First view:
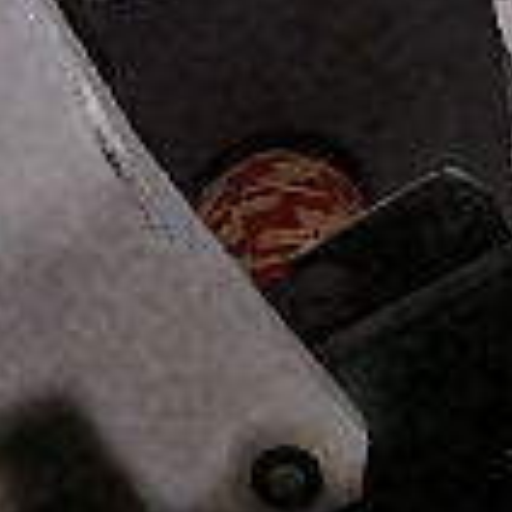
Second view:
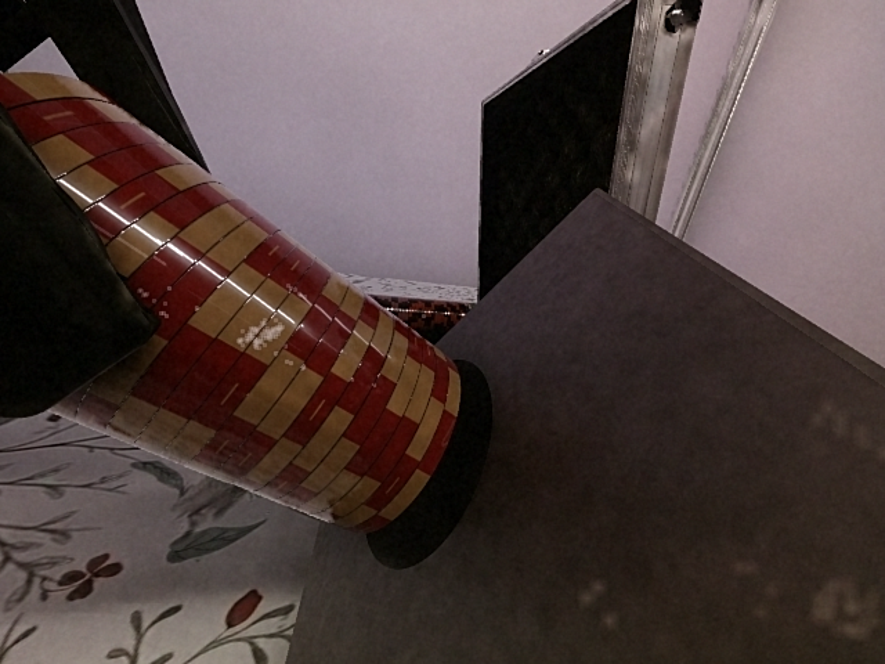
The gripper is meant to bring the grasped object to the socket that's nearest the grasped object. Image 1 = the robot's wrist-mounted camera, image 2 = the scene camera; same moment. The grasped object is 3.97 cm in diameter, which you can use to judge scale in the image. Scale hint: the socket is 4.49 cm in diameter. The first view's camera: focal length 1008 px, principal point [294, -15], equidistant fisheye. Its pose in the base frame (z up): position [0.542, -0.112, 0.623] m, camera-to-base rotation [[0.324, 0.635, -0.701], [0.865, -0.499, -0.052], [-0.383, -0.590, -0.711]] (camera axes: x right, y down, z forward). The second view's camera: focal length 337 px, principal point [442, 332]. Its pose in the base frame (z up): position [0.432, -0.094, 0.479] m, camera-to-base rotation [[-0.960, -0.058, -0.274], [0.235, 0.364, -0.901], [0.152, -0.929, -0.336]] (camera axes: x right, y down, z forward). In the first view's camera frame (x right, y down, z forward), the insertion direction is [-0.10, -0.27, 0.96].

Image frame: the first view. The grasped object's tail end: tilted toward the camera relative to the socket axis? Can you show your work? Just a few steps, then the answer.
If it were straight, the grasped object would be seen about 30° from end-on
It's seen about 26° from end-on
Its tail end leans 30 - 26 = 4° toward the camera, so its leading end points away from the camera
So: yes
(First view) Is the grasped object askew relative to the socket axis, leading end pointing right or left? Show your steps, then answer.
Leading end at [280, 231]
10 mm back along its center line: [282, 250]
If it were straight, that would be at [284, 253]
The difference has a component of 1.7 px left
At about 4.63 px/mm, that's 1.7 / 4.63 = 0.4 mm
Its tail end leans asin(0.4 / 10) = 2° that way, so its leading end points right
So: right
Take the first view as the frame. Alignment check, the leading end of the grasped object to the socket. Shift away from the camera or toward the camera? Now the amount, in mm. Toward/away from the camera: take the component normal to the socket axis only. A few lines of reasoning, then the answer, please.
The first view: leading end at [280, 231], socket at [281, 217]
The second view: leading end at [394, 431], socket at [420, 448]
Let g be the gap along the axis, d the offset away from the first view's camera, and s the offset to the right in the first view
s ≈ -0.8 mm
In the first view it looks 3.1 mm out along the axis: 0.49 g + 0.87 d = 3.1
In the second view it looks 6.5 mm out along the axis: 0.87 g + 0.39 d - 0.3 s = 6.5
Solving: g = 7.5 mm, d = -0.7 mm
So: away, 0.7 mm
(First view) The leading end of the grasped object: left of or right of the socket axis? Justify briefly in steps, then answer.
Leading end at [280, 231], socket at [281, 217]
Gap along the axis ≈ 7.4 mm
Pushed straight in, it lands at [278, 215]
Its miss has a component of 3.4 px left
Scale that way ≈ 4.31 px/mm
Offset = 3.4 / 4.31 = 0.8 mm
So: left
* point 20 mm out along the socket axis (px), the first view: [290, 261]
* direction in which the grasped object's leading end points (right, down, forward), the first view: [-0.05, -0.20, 0.98]
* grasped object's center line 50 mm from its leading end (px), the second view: [146, 287]
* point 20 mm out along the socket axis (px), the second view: [340, 412]
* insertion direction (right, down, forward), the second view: [0.77, 0.50, 0.40]
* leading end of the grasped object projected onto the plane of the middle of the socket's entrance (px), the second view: [422, 444]
